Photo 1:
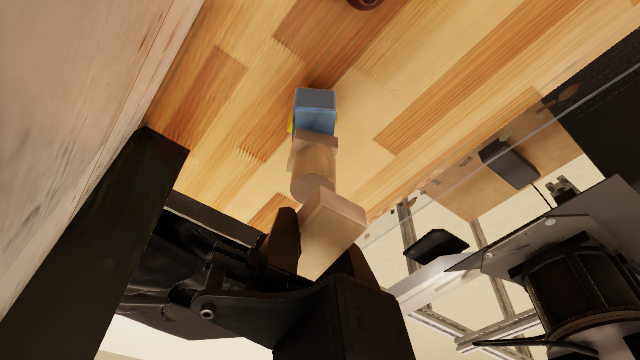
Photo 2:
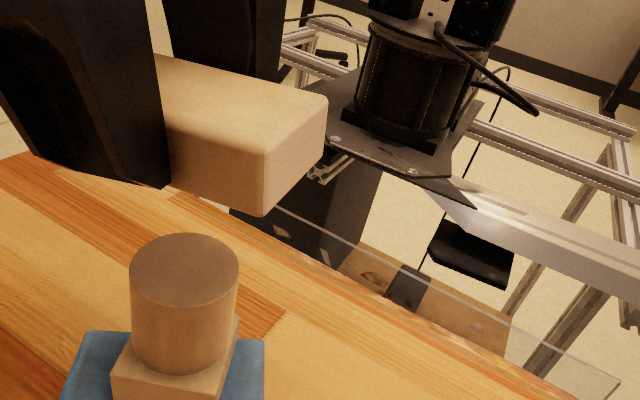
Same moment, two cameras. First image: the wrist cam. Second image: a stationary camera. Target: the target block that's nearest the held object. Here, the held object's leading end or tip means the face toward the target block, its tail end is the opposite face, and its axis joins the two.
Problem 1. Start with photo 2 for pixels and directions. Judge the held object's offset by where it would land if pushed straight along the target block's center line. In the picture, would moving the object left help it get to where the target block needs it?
No

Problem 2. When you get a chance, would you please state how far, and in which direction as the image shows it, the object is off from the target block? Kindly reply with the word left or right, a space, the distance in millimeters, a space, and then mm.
left 4 mm

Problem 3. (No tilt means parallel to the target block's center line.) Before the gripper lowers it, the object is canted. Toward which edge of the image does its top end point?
Left

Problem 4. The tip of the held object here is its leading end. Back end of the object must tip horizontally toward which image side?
Right

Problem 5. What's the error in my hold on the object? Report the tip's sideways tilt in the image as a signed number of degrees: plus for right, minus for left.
7°

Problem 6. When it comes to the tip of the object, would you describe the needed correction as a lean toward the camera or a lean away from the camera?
Away

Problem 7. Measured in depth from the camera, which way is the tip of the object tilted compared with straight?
Toward the camera
